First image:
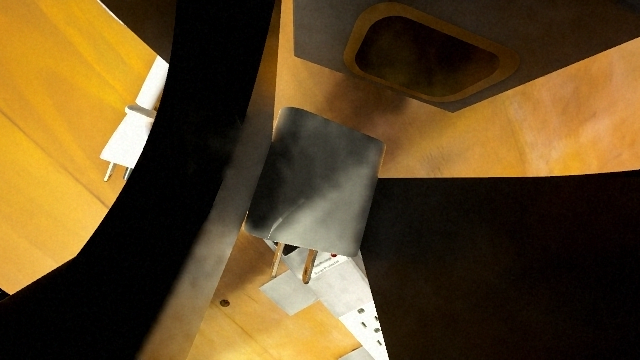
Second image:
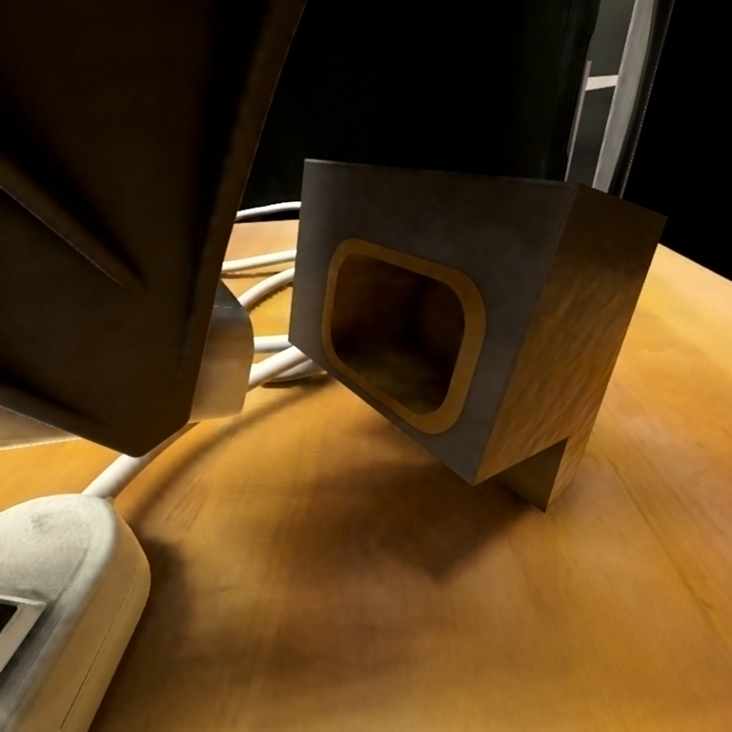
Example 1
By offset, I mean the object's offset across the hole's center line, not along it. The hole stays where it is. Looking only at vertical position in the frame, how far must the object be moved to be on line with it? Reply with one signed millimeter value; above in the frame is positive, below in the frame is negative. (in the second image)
-1.7 mm
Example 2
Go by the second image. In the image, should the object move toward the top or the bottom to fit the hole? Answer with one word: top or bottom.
bottom
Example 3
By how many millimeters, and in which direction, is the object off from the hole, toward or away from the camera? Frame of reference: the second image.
25.2 mm away from the camera
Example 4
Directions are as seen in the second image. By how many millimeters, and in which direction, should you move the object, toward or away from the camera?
25.2 mm toward the camera
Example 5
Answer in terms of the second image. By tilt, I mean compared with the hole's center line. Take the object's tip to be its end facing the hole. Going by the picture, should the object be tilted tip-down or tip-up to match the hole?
tip-up
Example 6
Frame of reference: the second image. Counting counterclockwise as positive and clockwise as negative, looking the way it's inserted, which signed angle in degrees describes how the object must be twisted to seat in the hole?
8.0°
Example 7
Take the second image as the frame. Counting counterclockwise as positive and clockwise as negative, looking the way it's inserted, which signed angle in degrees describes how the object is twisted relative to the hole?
-8.0°
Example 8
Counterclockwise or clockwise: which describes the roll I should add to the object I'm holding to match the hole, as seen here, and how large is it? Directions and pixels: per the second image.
Counterclockwise, 8.0°.
